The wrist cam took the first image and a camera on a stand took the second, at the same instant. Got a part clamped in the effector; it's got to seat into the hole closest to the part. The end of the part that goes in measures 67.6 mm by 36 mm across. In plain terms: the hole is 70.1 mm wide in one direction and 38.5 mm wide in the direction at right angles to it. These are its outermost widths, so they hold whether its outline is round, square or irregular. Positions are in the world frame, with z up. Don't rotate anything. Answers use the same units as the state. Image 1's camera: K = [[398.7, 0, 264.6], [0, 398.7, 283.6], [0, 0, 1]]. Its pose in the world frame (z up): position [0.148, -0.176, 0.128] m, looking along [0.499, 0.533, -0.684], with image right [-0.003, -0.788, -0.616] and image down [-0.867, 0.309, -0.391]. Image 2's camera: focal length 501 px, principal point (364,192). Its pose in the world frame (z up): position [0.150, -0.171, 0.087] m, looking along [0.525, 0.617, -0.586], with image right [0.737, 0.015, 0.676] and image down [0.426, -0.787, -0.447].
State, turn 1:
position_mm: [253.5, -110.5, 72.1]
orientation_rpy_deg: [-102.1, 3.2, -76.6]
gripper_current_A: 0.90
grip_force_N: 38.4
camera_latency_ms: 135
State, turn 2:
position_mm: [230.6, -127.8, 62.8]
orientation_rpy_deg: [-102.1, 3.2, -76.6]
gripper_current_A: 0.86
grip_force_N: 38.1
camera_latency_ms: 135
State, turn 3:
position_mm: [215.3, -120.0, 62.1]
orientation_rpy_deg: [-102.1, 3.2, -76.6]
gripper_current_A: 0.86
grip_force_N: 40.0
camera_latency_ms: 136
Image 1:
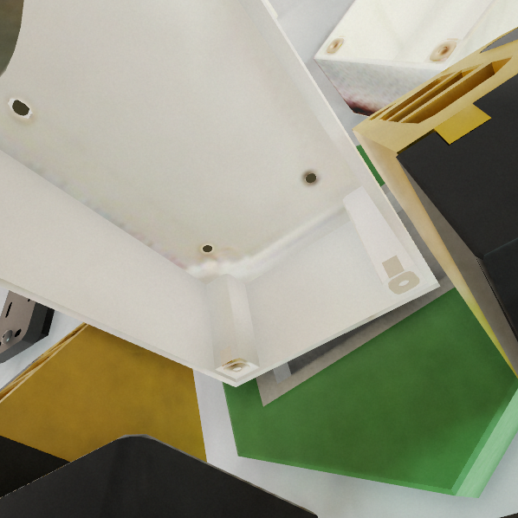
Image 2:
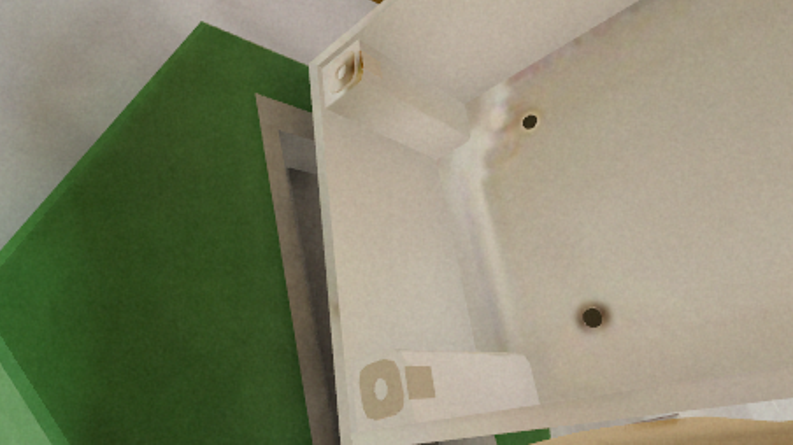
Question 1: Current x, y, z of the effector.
[215.3, -120.0, 62.1]

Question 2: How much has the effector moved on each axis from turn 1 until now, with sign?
[-38.2, -9.5, -10.0]

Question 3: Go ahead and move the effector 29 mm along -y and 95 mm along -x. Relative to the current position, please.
[-95.0, -29.0, 0.0]
